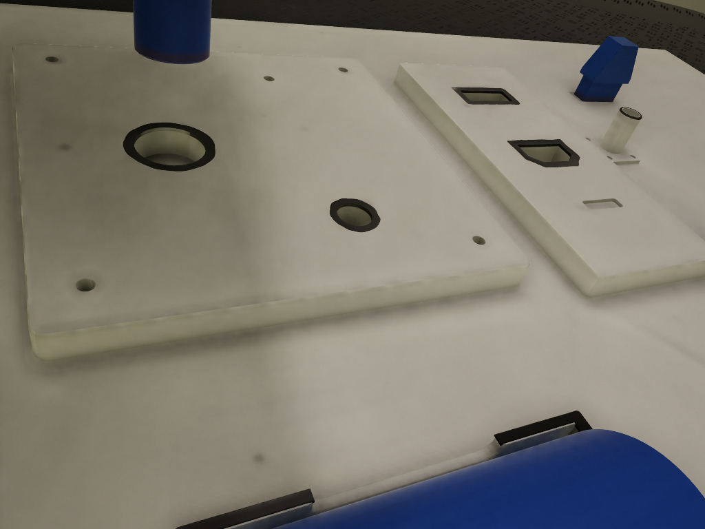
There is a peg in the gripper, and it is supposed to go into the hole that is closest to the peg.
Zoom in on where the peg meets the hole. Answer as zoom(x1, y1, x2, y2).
zoom(50, 0, 280, 230)
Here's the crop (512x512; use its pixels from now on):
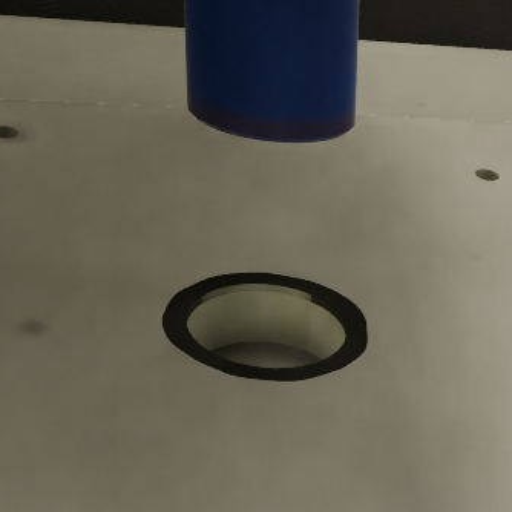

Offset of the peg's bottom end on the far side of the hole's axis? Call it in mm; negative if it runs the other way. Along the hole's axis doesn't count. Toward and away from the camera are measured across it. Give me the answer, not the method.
0.0

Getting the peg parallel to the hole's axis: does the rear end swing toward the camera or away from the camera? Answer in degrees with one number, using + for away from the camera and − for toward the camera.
-8
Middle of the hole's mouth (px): [267, 324]
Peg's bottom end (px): [272, 117]
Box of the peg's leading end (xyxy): [188, 93, 354, 144]
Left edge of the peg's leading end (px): [187, 109]
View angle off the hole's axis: 58 degrees
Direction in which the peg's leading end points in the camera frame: [-0.17, 0.81, 0.56]
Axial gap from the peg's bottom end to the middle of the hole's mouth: 24.1 mm
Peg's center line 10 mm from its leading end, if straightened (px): [275, 17]
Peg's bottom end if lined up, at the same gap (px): [274, 117]
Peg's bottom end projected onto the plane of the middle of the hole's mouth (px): [266, 324]
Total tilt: 8 degrees
